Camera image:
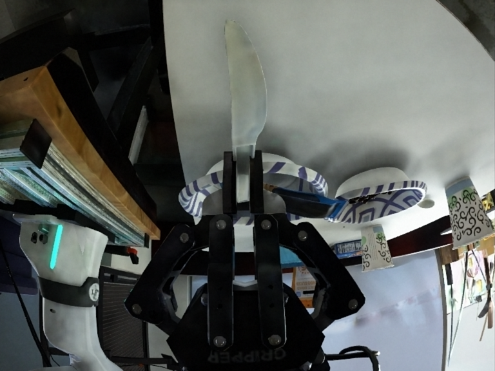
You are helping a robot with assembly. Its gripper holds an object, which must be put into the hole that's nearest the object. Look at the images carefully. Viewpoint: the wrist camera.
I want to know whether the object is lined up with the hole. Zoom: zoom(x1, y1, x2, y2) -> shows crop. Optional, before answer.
zoom(200, 150, 300, 250)
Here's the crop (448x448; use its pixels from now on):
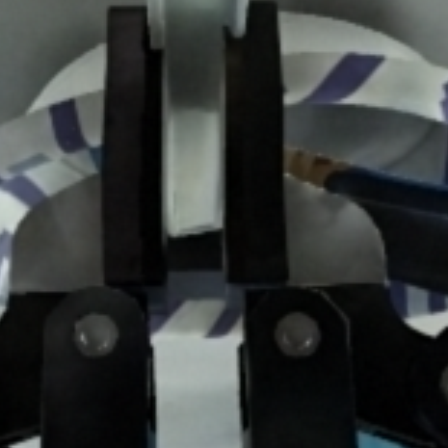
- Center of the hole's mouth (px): (195, 231)
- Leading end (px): (196, 227)
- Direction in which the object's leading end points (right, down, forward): [-0.01, 0.46, 0.89]
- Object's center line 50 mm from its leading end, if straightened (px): (191, 92)
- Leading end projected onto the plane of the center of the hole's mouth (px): (196, 239)
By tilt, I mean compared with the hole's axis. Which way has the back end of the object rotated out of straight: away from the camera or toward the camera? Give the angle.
Away from the camera, 2.0°
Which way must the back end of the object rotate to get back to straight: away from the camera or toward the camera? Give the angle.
Toward the camera, 2.0°
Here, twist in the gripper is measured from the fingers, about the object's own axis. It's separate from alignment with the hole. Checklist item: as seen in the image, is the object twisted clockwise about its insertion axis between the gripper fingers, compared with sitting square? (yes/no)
No
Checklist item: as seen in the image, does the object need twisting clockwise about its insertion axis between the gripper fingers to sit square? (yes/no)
Yes
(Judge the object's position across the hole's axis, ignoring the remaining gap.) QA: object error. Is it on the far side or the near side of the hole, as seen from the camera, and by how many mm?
Near side, 1.6 mm
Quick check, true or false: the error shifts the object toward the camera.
True
